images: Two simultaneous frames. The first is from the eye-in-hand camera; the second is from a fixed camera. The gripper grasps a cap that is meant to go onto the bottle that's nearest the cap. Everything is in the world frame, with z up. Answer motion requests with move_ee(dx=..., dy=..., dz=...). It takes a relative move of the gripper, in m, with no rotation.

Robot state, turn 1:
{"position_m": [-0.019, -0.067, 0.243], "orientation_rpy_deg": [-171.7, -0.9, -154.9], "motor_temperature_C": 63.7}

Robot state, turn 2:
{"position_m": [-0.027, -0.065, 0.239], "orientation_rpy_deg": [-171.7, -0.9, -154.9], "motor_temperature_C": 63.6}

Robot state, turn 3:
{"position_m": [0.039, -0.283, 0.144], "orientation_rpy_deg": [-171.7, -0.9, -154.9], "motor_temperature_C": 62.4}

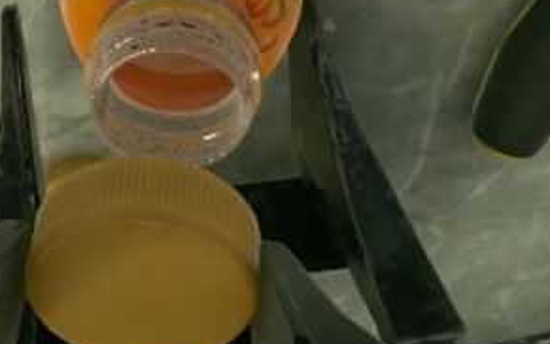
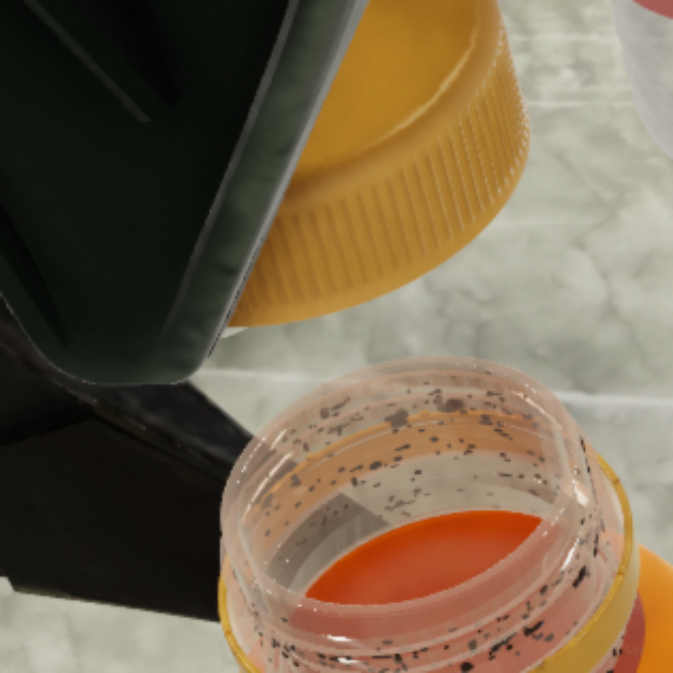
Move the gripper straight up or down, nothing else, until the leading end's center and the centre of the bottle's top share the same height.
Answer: move_ee(dx=0.000, dy=0.000, dz=-0.034)
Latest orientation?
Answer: [-171.7, -0.9, -154.9]
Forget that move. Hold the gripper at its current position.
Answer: move_ee(dx=0.000, dy=0.000, dz=0.000)
